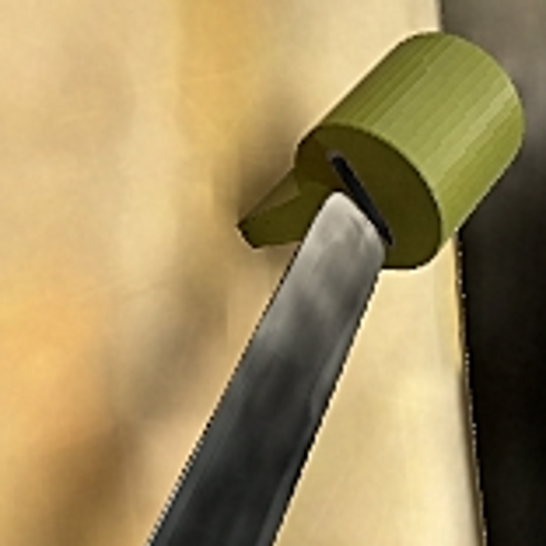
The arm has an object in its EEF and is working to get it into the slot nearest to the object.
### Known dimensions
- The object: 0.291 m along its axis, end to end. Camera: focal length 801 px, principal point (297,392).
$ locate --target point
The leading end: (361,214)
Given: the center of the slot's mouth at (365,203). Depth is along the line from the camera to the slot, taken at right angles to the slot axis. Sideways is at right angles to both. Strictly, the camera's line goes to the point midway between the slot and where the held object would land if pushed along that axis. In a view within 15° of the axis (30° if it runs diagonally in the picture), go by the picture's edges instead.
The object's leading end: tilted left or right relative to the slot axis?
Left
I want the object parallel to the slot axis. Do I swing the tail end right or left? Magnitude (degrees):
Left, 14 degrees
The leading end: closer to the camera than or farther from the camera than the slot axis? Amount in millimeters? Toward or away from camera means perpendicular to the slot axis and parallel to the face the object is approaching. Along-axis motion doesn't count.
Closer, 8.3 mm
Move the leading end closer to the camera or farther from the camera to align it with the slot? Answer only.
Farther
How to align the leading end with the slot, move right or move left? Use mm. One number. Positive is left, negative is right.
1.4
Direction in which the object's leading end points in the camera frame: [0.36, -0.83, 0.43]
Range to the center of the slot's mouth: 22.5 cm
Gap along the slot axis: 9.9 mm
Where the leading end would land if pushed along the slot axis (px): (382,191)
